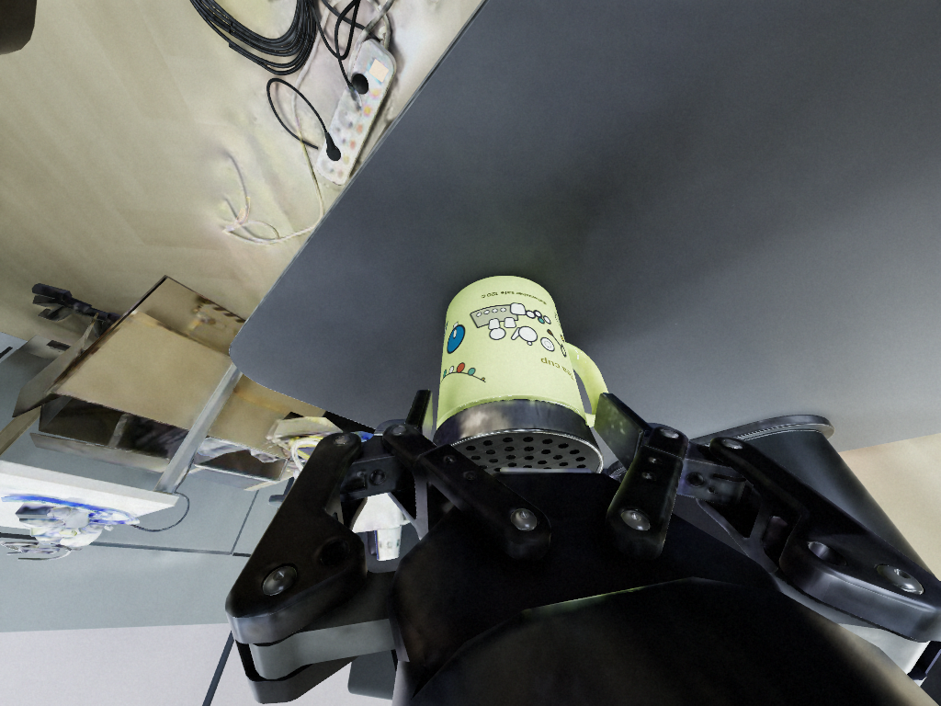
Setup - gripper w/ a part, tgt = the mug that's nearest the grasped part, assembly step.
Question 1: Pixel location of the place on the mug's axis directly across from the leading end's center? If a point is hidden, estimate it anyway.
(512, 445)
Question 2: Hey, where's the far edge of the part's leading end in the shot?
(513, 473)
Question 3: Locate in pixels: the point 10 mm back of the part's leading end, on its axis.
(512, 459)
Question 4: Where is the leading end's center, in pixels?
(510, 442)
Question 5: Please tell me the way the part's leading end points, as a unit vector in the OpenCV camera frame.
[-0.01, -0.72, 0.70]
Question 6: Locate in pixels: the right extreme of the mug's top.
(587, 429)
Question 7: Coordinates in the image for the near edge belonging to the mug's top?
(507, 395)
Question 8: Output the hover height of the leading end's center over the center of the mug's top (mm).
6.3 mm
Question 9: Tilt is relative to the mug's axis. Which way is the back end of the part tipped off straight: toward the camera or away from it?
The back end is tipped toward the camera.
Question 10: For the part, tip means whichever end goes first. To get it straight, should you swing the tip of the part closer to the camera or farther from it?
closer
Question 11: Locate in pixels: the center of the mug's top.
(511, 434)
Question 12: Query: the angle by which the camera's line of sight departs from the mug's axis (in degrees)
66°
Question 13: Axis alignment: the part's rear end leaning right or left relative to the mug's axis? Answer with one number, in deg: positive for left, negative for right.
-1
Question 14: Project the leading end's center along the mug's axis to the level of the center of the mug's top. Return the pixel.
(509, 431)
